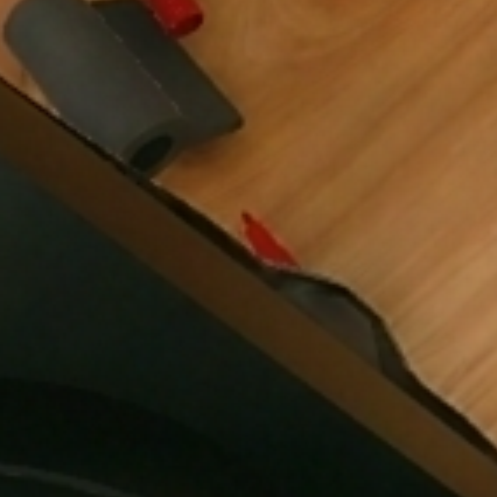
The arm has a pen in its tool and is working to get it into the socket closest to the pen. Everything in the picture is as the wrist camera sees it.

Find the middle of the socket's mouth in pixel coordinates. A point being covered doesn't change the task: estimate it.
(151, 154)
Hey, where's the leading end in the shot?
(243, 211)
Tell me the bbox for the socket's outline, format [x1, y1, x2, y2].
[128, 134, 173, 173]
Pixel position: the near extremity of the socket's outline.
(143, 145)
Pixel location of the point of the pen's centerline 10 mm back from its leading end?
(264, 245)
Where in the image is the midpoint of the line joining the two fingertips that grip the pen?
(283, 296)
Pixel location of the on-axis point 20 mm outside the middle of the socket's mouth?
(203, 220)
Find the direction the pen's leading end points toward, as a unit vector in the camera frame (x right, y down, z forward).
[-0.46, -0.76, 0.46]
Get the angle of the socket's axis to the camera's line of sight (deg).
64°
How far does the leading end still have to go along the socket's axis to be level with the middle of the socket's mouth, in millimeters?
23.7 mm
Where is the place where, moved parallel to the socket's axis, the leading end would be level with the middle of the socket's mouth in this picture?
(180, 134)
